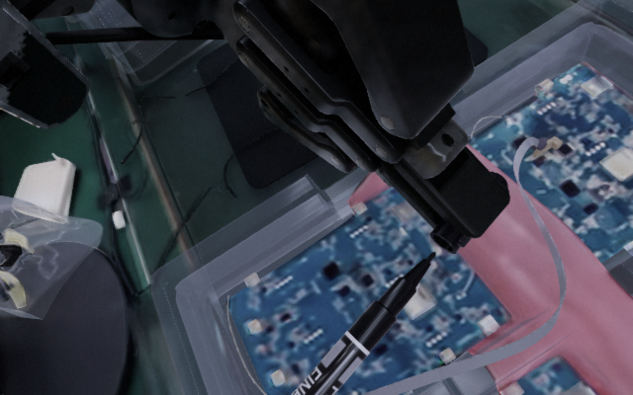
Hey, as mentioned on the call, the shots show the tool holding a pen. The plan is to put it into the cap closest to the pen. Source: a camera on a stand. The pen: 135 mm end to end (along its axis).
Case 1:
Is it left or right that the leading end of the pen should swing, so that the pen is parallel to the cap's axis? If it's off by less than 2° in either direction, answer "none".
none
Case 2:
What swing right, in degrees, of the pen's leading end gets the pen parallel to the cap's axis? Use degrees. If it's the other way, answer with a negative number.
1
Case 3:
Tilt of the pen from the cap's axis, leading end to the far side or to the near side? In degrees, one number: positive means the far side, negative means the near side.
0
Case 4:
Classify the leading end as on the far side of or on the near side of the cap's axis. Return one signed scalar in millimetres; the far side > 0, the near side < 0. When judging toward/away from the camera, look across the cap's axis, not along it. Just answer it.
-1.8
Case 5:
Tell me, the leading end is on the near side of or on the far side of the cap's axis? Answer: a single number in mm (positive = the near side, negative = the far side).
1.8
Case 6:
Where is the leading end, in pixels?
(435, 252)
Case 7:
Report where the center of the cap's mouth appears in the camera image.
(443, 243)
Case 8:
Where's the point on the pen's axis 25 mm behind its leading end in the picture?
(388, 306)
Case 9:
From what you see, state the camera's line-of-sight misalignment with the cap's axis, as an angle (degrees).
72°
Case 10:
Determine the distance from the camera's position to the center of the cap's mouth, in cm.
14.5 cm
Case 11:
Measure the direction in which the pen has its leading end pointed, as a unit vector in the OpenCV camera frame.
[0.68, -0.71, 0.18]
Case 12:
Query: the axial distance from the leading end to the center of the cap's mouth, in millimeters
5.0 mm
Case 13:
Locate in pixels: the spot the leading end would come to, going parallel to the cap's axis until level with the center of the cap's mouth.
(444, 242)
